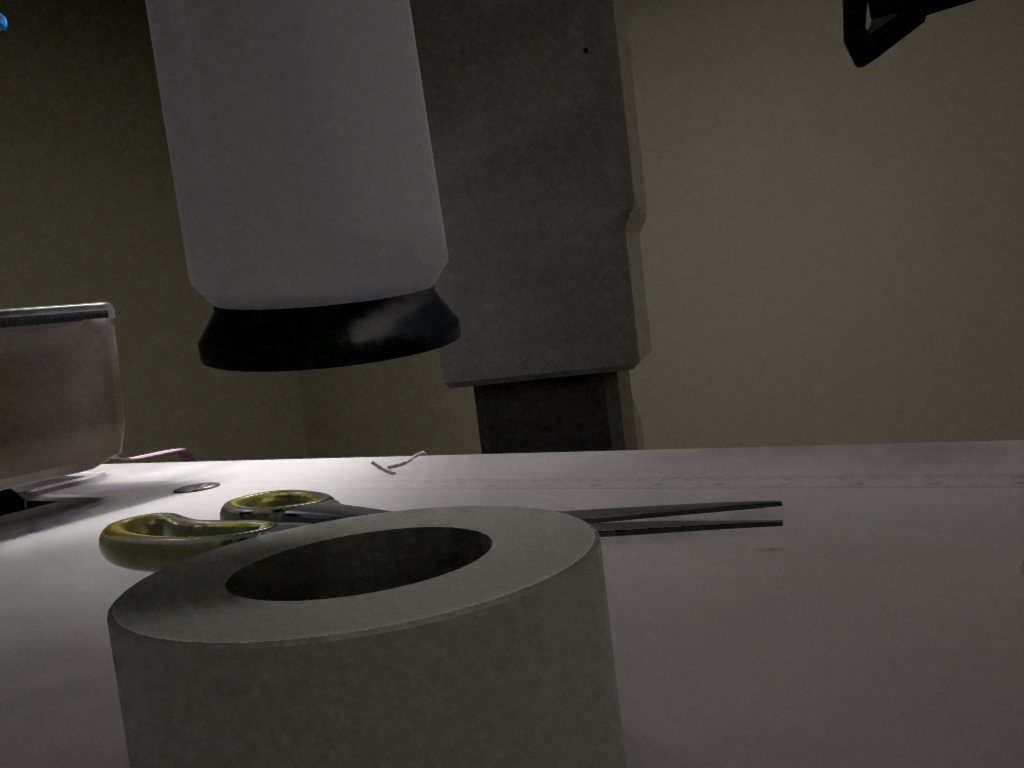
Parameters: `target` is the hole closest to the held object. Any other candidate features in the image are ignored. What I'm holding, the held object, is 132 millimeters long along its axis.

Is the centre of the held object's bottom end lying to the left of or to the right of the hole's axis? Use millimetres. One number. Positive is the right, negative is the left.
+0.1
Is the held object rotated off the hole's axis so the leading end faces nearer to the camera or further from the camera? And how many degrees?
8° further
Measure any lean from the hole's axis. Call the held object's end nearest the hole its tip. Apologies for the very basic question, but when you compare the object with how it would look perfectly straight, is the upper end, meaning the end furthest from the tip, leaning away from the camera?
No
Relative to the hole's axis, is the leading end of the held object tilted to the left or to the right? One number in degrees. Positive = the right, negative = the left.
-1
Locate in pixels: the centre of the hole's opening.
(361, 559)
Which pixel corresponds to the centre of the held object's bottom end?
(333, 345)
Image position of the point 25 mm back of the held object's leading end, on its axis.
(317, 195)
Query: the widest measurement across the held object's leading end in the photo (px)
261
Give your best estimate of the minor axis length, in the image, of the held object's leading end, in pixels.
40
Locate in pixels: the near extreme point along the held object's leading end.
(336, 367)
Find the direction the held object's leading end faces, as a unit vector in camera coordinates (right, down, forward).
[0.07, 0.98, 0.21]
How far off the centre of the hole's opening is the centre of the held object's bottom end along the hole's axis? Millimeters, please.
37.2 mm
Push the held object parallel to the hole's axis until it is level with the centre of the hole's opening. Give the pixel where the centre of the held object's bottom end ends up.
(362, 559)
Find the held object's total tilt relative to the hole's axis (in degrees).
8
